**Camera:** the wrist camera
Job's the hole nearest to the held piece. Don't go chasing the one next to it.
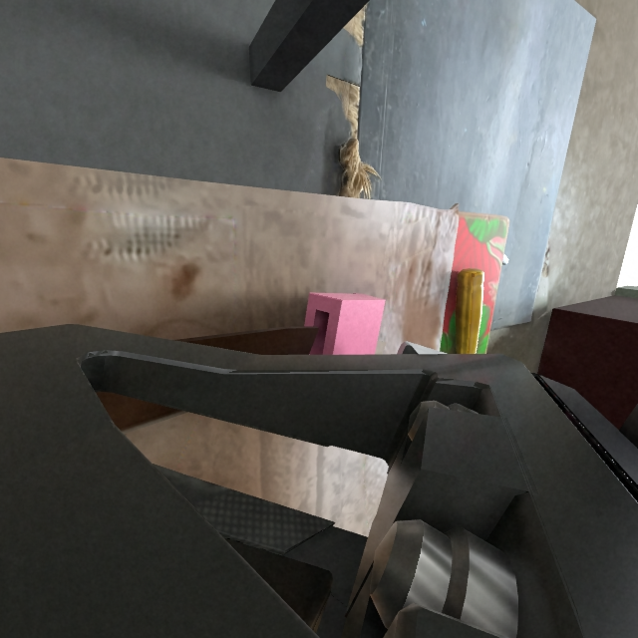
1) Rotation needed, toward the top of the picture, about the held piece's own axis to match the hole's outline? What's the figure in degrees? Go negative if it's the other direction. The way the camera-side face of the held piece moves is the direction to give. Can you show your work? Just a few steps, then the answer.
Across its leading end, its midline runs from [301, 369] to [317, 326]
Matched to the hole, that would run from [306, 371] to [313, 324]
So it's rolled about 13° toward the bottom of the picture
So: 13

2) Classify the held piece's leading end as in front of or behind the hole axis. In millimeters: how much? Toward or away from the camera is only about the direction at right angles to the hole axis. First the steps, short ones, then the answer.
Leading end at [309, 348], hole at [317, 343]
Gap along the axis ≈ 7.3 mm
Pushed straight in, it lands at [320, 346]
Its miss has a component of 2.2 px toward the viewer
Scale that way ≈ 1.94 px/mm
Offset = 2.2 / 1.94 = 1.1 mm
So: 1.1 mm in front
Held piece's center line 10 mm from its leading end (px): [294, 352]
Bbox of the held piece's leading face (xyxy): [300, 326, 319, 370]
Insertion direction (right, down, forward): [0.57, -0.05, 0.82]
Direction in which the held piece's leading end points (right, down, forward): [0.55, -0.06, 0.83]
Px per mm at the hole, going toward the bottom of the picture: 2.4
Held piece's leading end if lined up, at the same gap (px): [306, 345]
